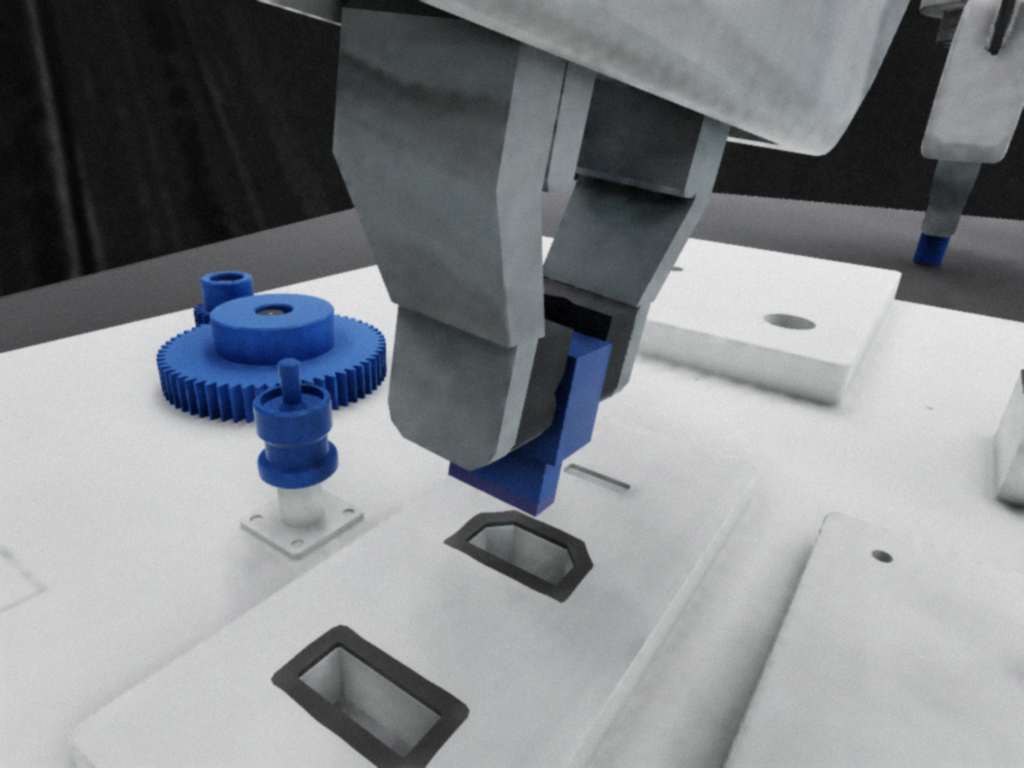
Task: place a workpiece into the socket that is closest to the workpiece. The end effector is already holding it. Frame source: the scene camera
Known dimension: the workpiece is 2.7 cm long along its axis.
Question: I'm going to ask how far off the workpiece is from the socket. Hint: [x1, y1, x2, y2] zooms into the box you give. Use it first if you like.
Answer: [410, 420, 640, 650]
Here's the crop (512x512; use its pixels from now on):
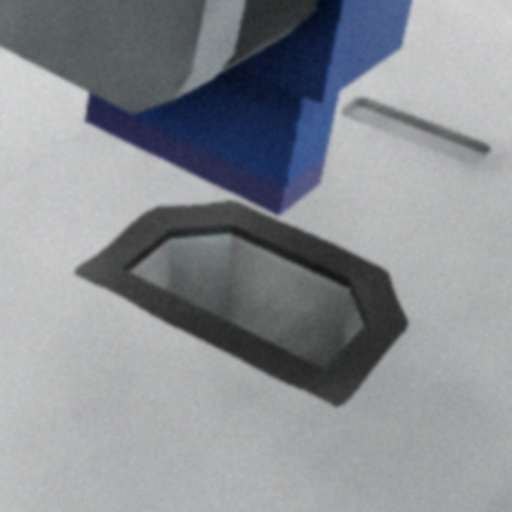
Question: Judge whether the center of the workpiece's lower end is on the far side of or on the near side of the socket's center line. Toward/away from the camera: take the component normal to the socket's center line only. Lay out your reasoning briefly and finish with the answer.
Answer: Leading end at [208, 147], socket at [255, 283]
Gap along the axis ≈ 13.0 mm
Pushed straight in, it lands at [201, 290]
Its miss has a component of 11.0 px to the near side
Scale that way ≈ 8.42 px/mm
Offset = 11.0 / 8.42 = 1.3 mm
Answer: near side
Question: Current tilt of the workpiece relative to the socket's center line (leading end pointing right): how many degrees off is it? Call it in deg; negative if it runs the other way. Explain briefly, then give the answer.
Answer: Leading end at [208, 147]
10 mm back along its center line: [230, 24]
If it were straight, that would be at [213, 26]
The difference has a component of 15.9 px right
At about 14.26 px/mm, that's 15.9 / 14.26 = 1.1 mm
Its tail end leans asin(1.1 / 10) = 6° that way, so its leading end points left
Answer: -6
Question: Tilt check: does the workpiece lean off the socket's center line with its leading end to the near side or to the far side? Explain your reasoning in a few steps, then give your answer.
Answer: Leading end at [208, 147]
10 mm back along its center line: [230, 24]
If it were straight, that would be at [213, 26]
The difference has a component of 4.3 px to the far side
At about 6.86 px/mm, that's 4.3 / 6.86 = 0.6 mm
Its tail end leans asin(0.6 / 10) = 3° that way, so its leading end points to the near side
Answer: near side
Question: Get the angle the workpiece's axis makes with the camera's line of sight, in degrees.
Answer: 60
